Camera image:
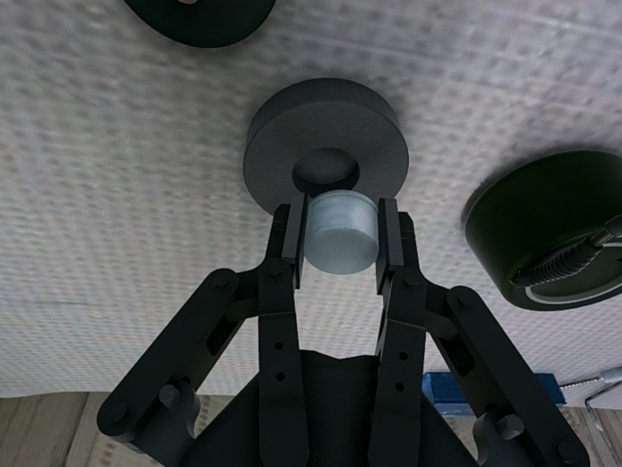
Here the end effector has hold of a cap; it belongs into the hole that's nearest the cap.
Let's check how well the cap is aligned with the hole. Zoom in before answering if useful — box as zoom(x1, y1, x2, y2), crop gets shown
zoom(240, 120, 400, 280)
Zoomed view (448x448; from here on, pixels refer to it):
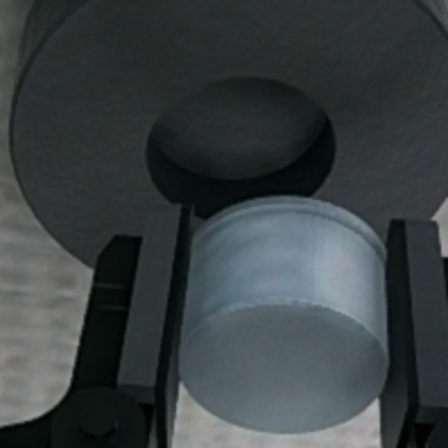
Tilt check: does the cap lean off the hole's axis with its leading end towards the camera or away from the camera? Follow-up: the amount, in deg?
2° away
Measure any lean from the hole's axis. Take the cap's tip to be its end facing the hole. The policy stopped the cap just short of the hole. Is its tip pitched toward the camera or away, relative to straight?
Its tip is pitched away from the camera.
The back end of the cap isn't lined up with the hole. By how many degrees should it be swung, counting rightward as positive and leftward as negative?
+6°
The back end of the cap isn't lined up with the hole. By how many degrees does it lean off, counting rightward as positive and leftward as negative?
-6°
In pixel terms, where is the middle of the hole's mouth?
[240, 155]
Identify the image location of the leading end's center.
[285, 273]
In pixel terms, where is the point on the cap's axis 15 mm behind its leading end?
[282, 342]
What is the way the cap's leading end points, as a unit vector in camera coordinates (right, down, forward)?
[0.08, -0.74, 0.66]
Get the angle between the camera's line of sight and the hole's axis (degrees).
41
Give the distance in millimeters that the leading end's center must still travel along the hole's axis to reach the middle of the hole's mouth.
30.0 mm
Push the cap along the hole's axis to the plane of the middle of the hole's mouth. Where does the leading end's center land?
[271, 152]
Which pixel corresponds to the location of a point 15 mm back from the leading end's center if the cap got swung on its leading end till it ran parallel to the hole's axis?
[293, 343]
